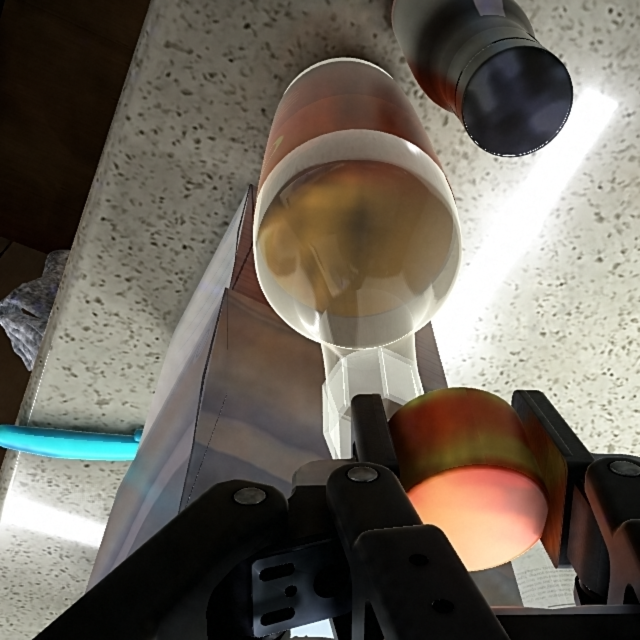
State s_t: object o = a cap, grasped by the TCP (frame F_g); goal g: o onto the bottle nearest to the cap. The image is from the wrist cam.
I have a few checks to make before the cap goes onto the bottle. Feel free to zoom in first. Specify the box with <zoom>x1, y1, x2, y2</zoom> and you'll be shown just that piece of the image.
<zoom>240, 250, 630, 640</zoom>
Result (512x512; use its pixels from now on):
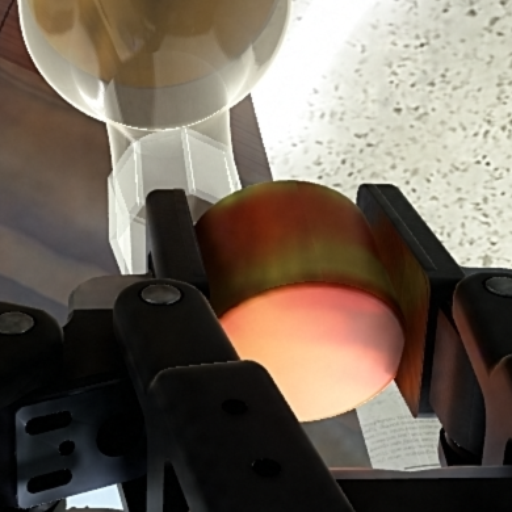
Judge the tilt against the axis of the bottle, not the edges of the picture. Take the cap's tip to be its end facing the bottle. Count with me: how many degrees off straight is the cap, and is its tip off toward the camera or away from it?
4 degrees, toward the camera.
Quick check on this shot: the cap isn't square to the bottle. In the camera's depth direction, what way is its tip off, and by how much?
Toward the camera, 4°
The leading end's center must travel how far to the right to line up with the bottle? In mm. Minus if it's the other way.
-15.7
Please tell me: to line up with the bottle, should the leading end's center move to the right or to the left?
left
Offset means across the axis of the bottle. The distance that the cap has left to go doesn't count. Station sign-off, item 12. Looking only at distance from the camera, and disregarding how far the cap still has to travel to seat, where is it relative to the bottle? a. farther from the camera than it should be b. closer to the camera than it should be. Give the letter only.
b
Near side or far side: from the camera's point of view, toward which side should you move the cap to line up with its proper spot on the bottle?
Far side
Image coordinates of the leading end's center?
[276, 248]
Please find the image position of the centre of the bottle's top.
[182, 246]
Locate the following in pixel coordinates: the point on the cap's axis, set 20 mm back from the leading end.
[298, 343]
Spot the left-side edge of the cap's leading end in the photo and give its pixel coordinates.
[184, 262]
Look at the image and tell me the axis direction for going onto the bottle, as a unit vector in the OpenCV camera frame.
[-0.01, -0.51, 0.86]
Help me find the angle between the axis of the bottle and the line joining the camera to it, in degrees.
40°
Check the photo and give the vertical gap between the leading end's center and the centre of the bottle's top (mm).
8.6 mm
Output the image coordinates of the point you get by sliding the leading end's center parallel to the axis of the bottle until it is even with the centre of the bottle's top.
[269, 215]
